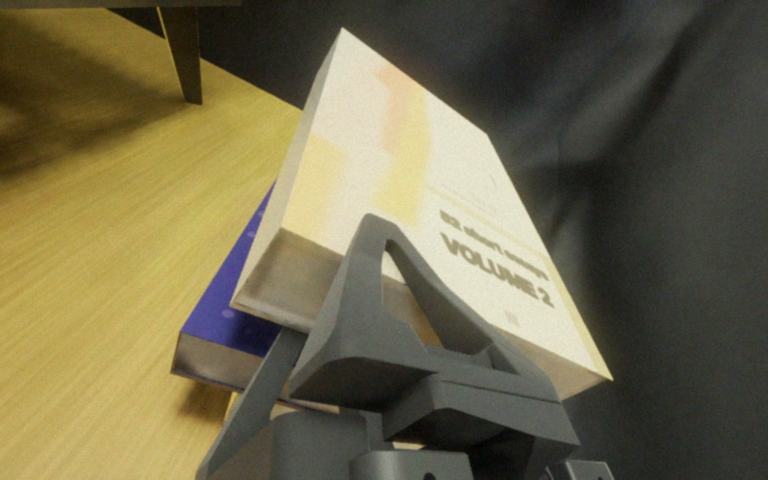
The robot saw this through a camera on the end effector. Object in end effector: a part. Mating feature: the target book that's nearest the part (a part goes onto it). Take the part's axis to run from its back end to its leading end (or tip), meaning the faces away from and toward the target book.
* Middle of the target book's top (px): [389, 226]
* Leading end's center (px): [399, 201]
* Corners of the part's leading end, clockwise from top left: [316, 74], [456, 166], [538, 414], [228, 306]
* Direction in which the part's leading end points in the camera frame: [-0.57, 0.62, 0.54]
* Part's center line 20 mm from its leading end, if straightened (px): [413, 179]
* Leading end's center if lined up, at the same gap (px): [403, 203]
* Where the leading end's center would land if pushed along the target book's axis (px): [386, 224]
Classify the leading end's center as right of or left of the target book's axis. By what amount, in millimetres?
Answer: Left, 3 mm
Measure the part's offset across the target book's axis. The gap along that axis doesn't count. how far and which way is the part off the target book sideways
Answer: 3 mm left
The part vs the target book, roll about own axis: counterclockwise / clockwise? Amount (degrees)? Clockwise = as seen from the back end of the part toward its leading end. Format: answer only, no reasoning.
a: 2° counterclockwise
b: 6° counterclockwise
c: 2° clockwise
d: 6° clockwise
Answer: b
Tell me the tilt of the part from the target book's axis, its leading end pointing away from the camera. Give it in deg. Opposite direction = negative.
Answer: +1
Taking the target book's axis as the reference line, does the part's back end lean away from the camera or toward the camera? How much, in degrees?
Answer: Toward, 1°
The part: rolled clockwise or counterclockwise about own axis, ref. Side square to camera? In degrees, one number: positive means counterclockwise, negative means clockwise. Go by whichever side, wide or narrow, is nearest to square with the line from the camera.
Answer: +25
